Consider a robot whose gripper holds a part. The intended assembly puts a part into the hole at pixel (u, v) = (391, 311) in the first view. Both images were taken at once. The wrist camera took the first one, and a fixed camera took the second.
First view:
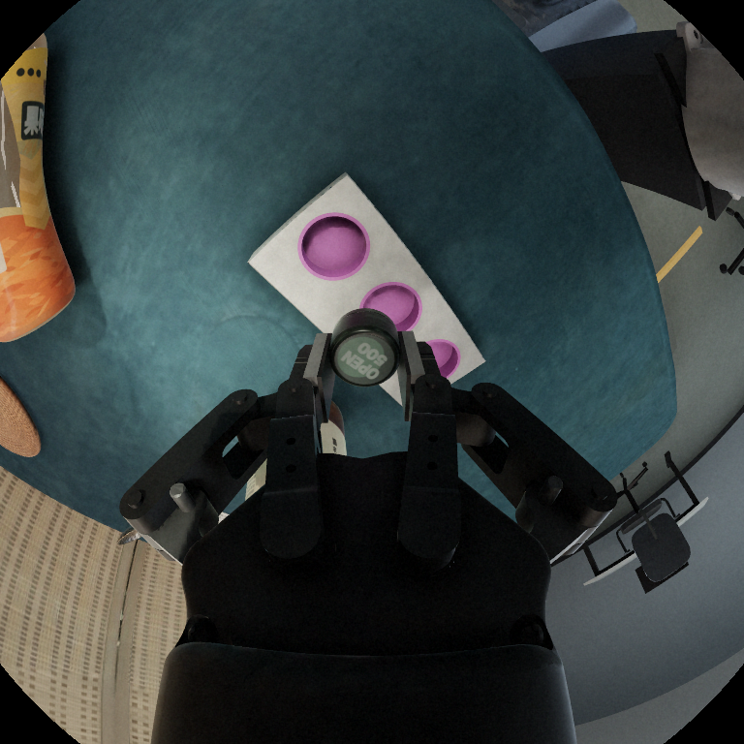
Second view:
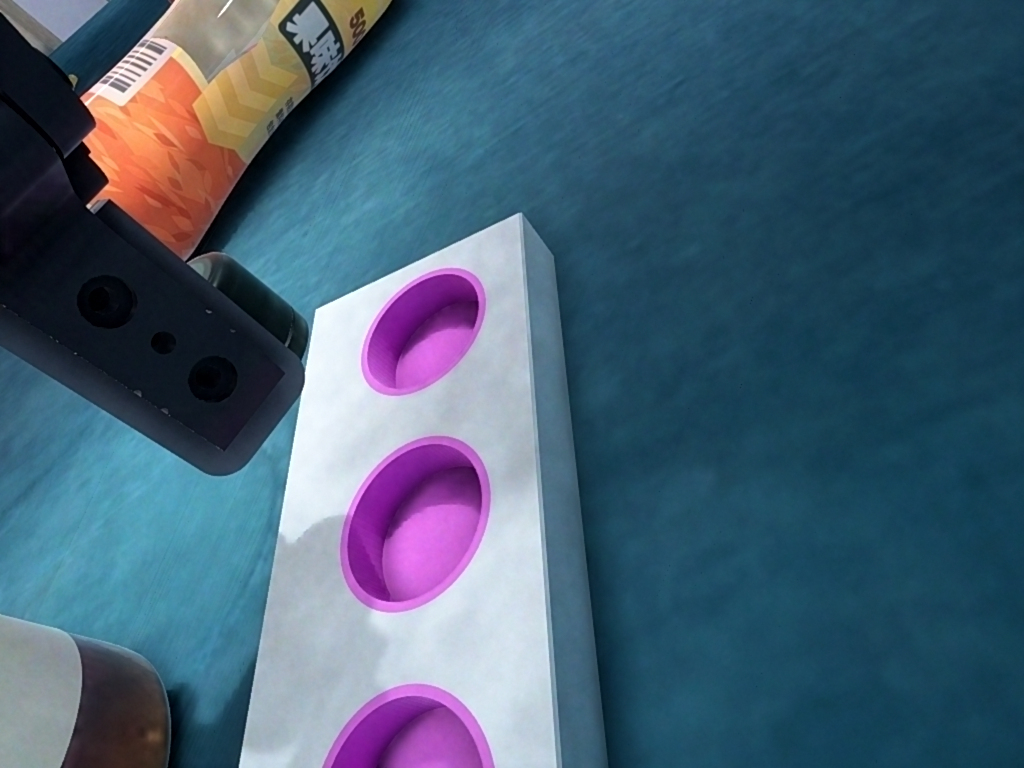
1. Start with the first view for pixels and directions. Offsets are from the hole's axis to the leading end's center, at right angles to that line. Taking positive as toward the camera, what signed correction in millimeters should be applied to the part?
-11.2 mm
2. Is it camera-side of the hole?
Yes.
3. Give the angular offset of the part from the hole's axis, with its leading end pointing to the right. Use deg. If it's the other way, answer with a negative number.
+5.9
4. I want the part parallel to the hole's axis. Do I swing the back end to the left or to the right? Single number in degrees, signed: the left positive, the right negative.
-5.9
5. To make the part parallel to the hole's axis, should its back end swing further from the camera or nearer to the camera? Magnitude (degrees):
further, 5.1°
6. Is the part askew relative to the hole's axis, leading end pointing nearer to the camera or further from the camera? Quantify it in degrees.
further, 5.1°
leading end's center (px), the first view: (365, 337)
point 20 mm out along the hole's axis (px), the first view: (398, 329)
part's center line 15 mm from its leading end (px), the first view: (365, 355)
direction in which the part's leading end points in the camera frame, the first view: [-0.01, -0.58, 0.82]
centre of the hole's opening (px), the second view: (411, 518)
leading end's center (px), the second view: (249, 379)
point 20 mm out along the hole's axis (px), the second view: (343, 478)
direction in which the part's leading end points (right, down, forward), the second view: [0.55, 0.57, 0.61]
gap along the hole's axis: 3.56 cm
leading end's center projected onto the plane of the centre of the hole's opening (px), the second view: (375, 460)
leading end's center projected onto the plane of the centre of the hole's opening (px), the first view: (357, 303)
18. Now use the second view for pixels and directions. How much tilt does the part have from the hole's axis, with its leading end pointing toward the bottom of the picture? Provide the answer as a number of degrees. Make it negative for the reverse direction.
+3.1
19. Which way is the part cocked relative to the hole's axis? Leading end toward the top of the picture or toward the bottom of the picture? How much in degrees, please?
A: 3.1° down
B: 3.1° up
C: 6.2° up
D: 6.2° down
A
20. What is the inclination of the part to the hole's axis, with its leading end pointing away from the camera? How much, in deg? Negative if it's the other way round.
-7.2
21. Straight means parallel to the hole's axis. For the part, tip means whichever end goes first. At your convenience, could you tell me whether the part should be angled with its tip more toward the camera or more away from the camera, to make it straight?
Away
